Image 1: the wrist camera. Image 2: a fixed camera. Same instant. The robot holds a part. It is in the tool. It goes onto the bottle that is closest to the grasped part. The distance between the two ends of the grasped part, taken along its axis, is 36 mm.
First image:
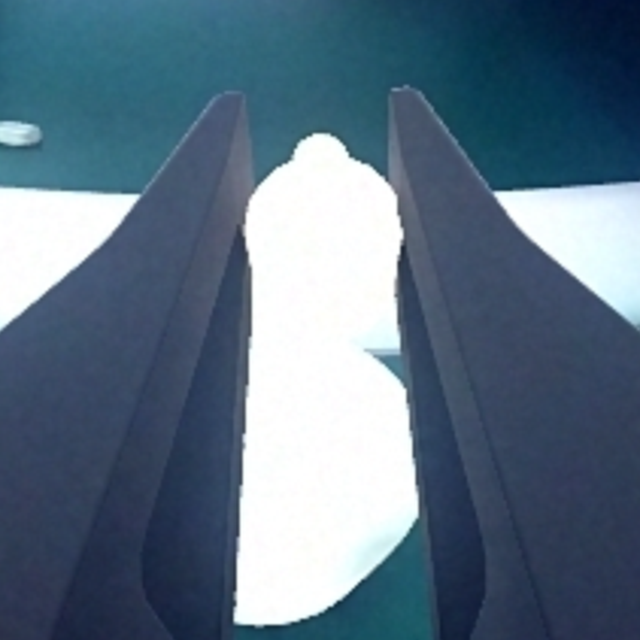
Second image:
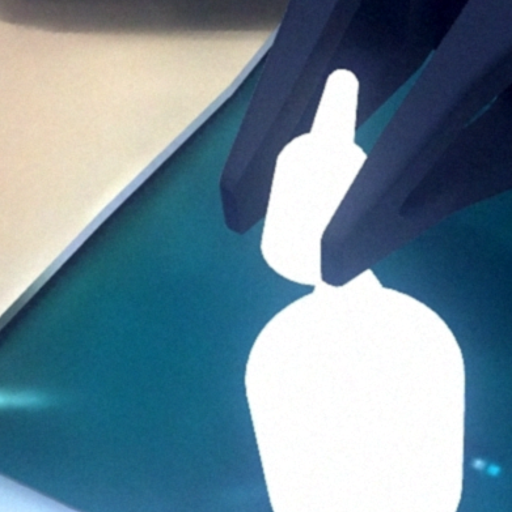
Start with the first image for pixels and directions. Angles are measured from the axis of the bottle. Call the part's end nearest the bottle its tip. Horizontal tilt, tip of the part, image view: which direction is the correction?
Left

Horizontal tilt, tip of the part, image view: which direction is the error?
Right

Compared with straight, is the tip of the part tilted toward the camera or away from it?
The tip is tilted 13° away from the camera.

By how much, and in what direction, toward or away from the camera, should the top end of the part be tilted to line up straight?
13° away from the camera

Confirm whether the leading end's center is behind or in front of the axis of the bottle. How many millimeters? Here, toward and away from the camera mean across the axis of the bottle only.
8.5 mm behind

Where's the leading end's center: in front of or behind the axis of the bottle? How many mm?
8.5 mm behind
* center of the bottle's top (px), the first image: (298, 393)
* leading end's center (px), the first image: (326, 275)
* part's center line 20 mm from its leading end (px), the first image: (318, 216)
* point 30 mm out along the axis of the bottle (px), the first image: (324, 289)
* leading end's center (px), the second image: (309, 250)
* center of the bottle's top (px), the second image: (347, 289)
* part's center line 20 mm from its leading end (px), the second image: (329, 162)
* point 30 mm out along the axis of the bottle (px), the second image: (338, 176)
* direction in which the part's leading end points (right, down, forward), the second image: [-0.19, 0.67, 0.72]
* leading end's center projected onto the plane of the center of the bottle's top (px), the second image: (316, 315)
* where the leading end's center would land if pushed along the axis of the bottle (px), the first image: (310, 338)
